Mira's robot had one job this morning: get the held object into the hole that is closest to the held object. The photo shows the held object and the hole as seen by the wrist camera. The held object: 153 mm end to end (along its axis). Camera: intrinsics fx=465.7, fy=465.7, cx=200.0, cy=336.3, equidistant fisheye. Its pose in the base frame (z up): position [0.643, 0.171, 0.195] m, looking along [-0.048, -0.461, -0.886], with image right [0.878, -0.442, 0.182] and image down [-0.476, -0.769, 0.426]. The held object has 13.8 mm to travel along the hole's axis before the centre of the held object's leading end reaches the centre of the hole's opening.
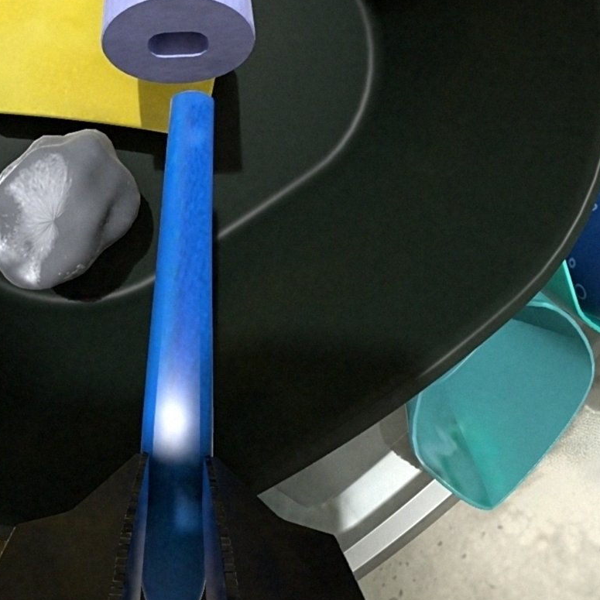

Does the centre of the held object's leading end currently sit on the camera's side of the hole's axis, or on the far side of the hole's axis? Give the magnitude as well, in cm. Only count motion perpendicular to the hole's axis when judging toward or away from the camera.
Far side, 0.05 cm

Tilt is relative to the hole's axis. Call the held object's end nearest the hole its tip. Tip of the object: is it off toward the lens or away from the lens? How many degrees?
Away from the lens, 4°

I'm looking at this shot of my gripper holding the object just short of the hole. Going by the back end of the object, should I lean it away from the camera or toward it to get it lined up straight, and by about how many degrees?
Away from the camera, 4°

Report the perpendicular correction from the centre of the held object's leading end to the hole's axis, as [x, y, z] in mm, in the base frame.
[-2.4, 1.4, 0.0]

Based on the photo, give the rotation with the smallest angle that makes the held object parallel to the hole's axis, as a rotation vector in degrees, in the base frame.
[4, 0, 4]

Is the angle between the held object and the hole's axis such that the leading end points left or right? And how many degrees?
Right, 4°

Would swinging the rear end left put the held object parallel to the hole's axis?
No

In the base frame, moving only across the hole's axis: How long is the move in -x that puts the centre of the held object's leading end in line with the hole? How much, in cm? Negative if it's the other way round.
0.24
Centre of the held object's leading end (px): x=192, y=95
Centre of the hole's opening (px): x=178, y=44
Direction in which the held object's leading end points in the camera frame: [0.03, -0.99, 0.10]
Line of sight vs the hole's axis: 52°
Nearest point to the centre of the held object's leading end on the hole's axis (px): x=179, y=94
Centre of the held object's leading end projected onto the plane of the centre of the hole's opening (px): x=190, y=45
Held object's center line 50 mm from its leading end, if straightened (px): x=201, y=333
